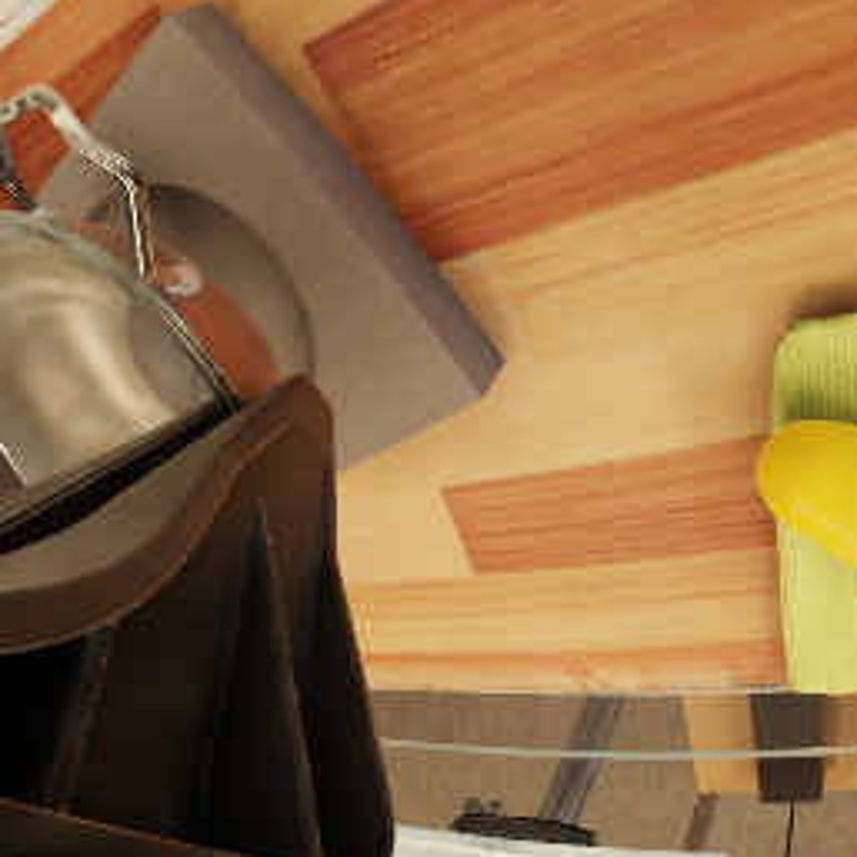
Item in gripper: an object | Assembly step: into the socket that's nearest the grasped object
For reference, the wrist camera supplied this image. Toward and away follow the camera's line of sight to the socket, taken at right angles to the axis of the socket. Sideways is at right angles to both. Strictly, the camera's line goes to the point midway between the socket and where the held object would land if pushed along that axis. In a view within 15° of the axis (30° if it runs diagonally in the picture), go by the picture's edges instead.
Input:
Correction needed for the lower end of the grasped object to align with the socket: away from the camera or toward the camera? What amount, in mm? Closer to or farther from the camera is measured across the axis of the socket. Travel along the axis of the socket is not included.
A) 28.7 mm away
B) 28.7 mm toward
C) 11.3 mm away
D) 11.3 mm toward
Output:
A

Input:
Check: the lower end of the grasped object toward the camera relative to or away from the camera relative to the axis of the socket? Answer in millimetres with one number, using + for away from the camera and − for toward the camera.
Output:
-28.7

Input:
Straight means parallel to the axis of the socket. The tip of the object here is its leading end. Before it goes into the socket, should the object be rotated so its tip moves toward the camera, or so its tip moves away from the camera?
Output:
It should be rotated so its tip moves away from the camera.

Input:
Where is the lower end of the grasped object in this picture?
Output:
(191, 364)

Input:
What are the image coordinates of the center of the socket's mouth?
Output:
(182, 326)

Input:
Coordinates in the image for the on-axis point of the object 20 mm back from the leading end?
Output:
(125, 416)

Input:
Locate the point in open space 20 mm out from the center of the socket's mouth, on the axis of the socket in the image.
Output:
(135, 361)

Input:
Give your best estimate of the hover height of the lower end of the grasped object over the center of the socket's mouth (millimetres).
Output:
32.5

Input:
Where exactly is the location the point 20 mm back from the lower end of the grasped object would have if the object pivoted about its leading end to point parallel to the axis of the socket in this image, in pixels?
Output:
(132, 410)

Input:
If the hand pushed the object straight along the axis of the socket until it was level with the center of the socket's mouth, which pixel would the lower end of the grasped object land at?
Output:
(268, 303)

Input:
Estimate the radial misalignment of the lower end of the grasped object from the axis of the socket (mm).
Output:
29.9
